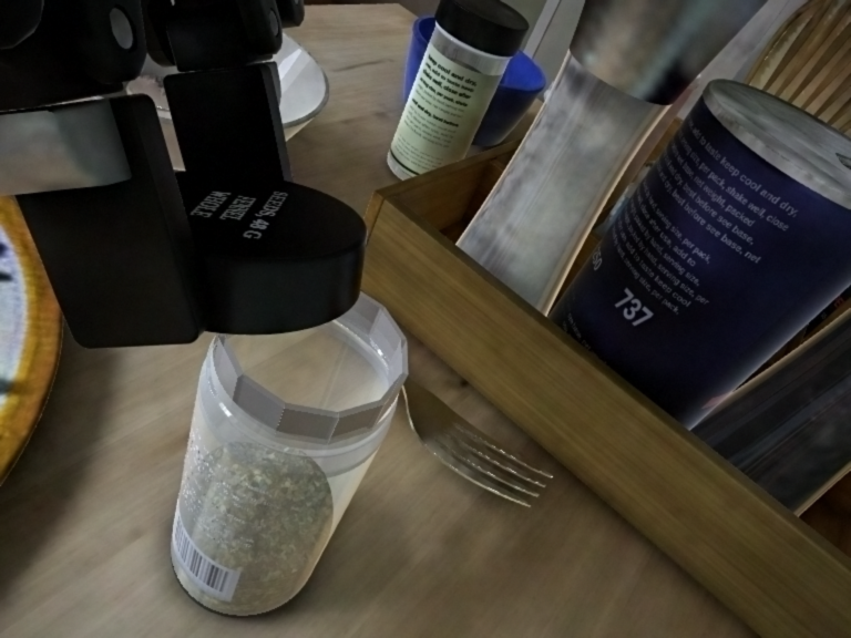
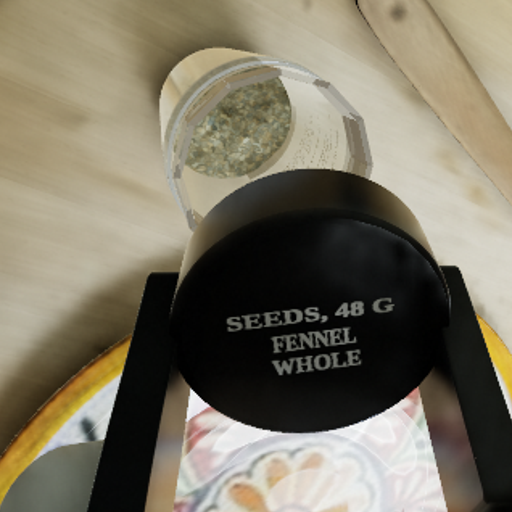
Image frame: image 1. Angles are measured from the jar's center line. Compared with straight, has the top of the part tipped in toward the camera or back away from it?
It has tipped 15 degrees back away from the camera.

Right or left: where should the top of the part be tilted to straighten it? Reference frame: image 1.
right

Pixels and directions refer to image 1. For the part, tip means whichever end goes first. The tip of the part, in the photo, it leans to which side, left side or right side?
right

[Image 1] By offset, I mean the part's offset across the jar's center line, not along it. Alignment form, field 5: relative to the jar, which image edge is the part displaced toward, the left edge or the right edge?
Left edge

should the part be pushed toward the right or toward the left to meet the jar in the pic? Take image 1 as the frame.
toward the right
